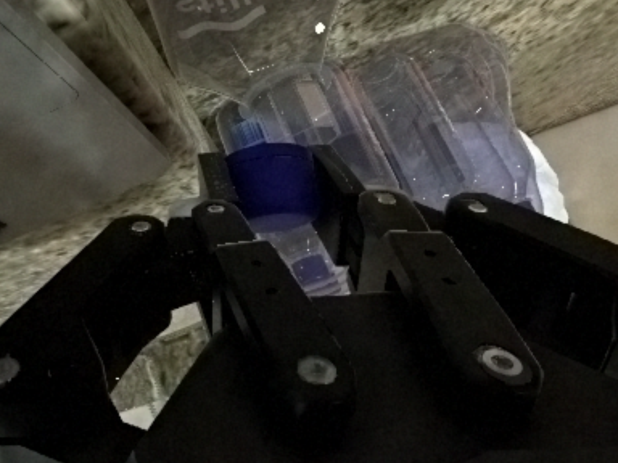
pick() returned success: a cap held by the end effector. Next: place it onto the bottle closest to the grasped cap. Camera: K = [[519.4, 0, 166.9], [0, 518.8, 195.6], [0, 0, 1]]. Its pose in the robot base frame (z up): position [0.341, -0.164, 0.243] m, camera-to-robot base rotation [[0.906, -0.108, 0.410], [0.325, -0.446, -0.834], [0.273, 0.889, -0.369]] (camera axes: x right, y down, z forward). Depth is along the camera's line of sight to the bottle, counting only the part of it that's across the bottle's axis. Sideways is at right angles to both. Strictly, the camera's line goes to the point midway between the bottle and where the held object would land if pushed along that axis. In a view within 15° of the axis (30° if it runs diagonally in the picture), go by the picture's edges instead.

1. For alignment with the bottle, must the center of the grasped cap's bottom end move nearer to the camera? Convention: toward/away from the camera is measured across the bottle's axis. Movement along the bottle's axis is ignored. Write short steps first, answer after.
Leading end at [264, 161], bottle at [306, 143]
Gap along the axis ≈ 3.2 mm
Pushed straight on, it lands at [261, 152]
Its miss has a component of 8.8 px nearer to the camera
Scale that way ≈ 1.17 px/mm
Offset = 8.8 / 1.17 = 7.5 mm
Final answer: No

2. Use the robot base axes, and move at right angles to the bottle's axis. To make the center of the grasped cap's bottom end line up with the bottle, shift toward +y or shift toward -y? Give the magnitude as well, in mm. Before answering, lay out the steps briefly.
Move to the right ≈ 14.2 mm, along [0.76, 0.65, 0.00]
Move further from the camera ≈ 7.5 mm, along [0.65, -0.76, 0.00]
y: 14.2 × 0.65 + 7.5 × -0.76 = 3.5 mm
Final answer: +y, 3.5 mm

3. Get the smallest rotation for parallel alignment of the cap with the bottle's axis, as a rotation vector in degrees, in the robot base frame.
[-8, 10, 0]

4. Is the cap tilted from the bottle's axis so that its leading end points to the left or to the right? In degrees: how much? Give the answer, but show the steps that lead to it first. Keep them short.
Leading end at [264, 161]
20 mm back along its center line: [272, 222]
If it were straight, that would be at [287, 218]
The difference has a component of 14.7 px to the left
At about 3.35 px/mm, that's 14.7 / 3.35 = 4.4 mm
Its back end leans asin(4.4 / 20) = 13° that way, so its leading end points to the right
Final answer: Right, 13°

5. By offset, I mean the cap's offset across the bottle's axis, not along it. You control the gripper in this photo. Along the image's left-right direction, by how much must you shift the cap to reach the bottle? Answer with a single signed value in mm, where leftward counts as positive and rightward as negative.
-14.2 mm

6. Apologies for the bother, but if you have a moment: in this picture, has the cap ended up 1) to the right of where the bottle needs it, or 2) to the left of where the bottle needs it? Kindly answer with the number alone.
2

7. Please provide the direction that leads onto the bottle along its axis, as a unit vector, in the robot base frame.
[0.00, 0.00, -1.00]
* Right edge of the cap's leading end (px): [311, 152]
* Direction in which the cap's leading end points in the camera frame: [-0.06, -0.95, 0.32]
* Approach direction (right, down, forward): [-0.27, -0.89, 0.37]
